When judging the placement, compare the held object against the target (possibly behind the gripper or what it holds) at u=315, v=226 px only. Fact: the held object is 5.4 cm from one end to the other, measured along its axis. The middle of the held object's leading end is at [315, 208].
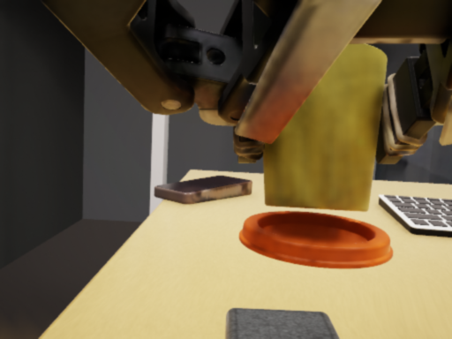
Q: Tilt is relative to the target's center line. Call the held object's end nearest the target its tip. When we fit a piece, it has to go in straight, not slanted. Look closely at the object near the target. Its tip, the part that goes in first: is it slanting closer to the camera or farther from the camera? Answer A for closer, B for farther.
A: A
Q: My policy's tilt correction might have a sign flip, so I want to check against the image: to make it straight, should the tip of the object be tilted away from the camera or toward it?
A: The tip should be tilted away from the camera.
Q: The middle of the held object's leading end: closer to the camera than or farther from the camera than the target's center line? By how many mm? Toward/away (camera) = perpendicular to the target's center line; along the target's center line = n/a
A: Farther, 5.8 mm
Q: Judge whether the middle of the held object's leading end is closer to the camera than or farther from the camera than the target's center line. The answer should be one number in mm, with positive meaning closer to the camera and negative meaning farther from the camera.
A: -5.8
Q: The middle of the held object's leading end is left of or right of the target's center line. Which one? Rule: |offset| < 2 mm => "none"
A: none
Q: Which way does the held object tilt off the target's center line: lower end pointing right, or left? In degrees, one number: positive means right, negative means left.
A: 2
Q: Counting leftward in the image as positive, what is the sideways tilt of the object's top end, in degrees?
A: 2°
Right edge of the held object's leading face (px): [368, 212]
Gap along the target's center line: 5.2 mm
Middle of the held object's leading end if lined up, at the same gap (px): [316, 212]
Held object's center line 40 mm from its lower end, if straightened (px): [324, 95]
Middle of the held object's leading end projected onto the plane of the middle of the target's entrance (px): [314, 222]
